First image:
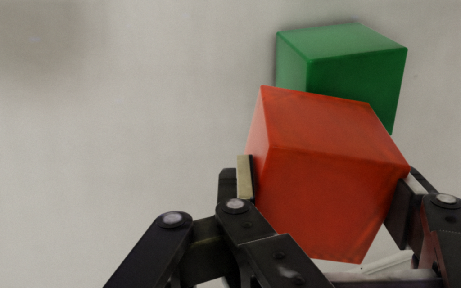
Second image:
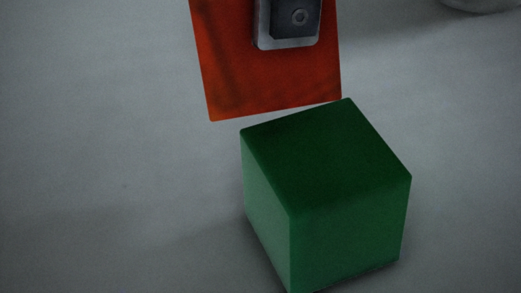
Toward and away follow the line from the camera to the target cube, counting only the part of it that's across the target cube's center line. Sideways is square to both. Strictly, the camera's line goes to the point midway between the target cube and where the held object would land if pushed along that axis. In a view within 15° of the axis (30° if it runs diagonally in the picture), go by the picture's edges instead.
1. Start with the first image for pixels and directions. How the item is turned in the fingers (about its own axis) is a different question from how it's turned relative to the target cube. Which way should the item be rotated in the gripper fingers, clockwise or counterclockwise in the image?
Counterclockwise
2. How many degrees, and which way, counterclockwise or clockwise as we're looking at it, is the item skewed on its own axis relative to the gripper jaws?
12 degrees clockwise
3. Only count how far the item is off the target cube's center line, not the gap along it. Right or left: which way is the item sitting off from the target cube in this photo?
left
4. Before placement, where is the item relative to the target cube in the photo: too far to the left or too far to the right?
It's too far to the left.
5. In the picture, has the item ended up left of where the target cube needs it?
Yes
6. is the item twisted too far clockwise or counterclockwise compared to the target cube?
clockwise
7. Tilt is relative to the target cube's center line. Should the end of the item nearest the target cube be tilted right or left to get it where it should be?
left
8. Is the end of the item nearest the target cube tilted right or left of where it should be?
right
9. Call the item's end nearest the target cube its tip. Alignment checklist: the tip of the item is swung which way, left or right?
right
